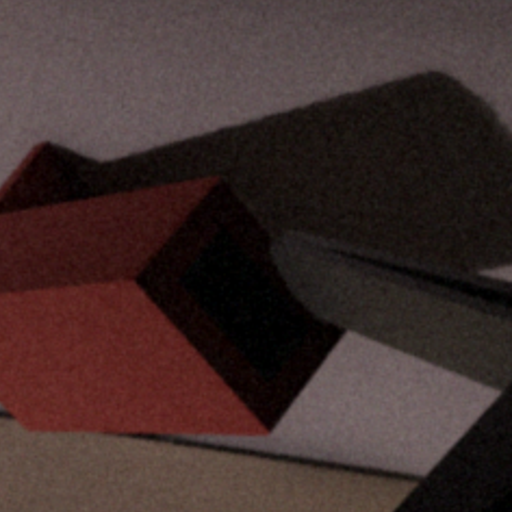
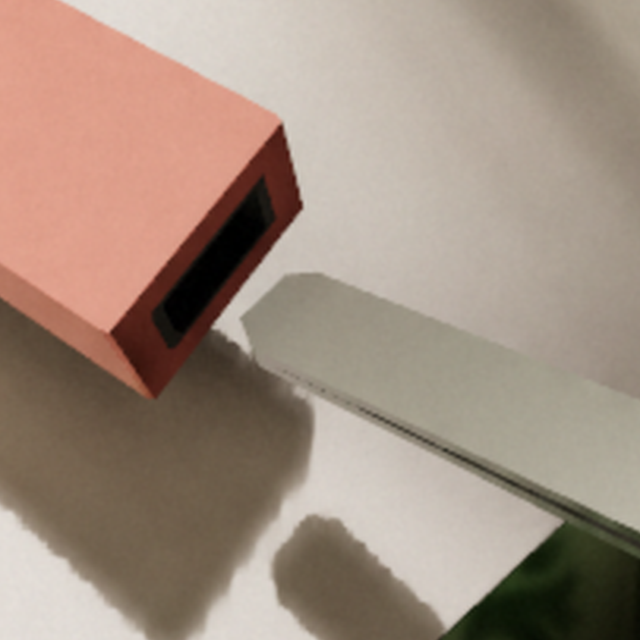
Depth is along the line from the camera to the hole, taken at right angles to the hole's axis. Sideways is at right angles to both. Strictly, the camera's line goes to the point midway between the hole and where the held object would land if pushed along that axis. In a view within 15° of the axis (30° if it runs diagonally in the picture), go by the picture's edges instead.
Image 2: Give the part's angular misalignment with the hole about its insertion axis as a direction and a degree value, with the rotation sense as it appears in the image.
clockwise 9.3 deg
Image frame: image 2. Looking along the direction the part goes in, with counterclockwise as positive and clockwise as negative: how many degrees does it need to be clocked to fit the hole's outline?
9.3°
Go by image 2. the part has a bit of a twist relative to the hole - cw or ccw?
cw
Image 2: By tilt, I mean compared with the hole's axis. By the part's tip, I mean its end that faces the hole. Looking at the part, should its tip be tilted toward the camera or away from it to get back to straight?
toward
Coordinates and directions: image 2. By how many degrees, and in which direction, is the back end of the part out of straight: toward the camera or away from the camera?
15.6°, toward the camera
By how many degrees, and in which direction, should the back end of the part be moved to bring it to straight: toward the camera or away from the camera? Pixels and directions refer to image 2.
15.6°, away from the camera
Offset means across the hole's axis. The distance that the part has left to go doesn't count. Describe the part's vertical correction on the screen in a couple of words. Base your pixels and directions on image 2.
Move it up
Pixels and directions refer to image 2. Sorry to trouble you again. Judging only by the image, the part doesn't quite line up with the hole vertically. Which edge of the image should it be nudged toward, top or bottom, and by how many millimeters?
Top, 0.9 mm
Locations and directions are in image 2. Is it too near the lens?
No
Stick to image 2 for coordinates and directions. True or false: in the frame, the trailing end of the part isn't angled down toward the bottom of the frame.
True
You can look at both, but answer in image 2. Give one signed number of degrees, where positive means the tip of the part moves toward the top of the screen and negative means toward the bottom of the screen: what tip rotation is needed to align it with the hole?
5.5
